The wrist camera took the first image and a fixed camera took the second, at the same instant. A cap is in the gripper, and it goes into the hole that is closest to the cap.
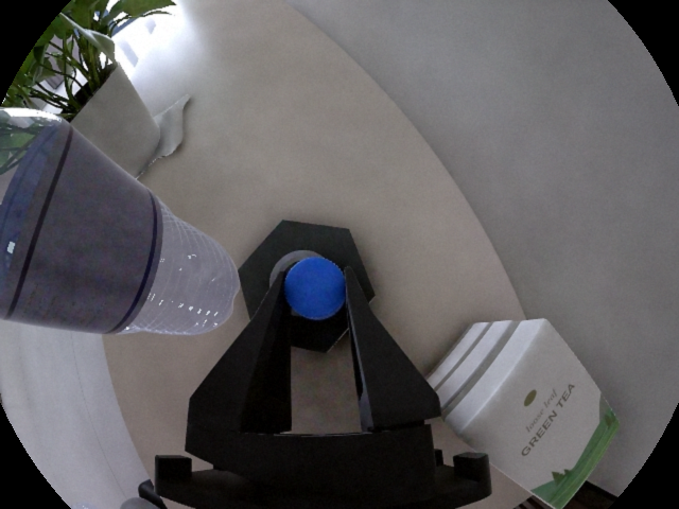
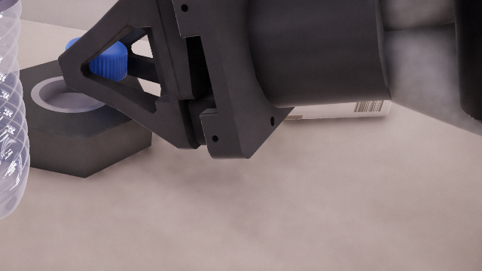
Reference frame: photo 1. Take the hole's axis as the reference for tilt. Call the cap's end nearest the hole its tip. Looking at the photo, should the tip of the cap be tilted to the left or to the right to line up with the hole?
To the right.
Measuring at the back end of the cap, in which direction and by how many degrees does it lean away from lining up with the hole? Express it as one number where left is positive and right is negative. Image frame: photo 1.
-3°
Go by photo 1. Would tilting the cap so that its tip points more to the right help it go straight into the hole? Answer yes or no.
yes
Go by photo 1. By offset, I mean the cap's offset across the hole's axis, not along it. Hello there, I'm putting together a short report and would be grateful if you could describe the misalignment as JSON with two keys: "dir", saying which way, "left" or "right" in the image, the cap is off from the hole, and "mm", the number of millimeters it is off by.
{"dir": "right", "mm": 10.5}
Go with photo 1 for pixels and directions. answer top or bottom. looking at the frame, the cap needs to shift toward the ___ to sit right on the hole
top
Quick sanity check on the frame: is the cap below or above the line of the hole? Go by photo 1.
Below
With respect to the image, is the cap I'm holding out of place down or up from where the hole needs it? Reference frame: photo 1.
down
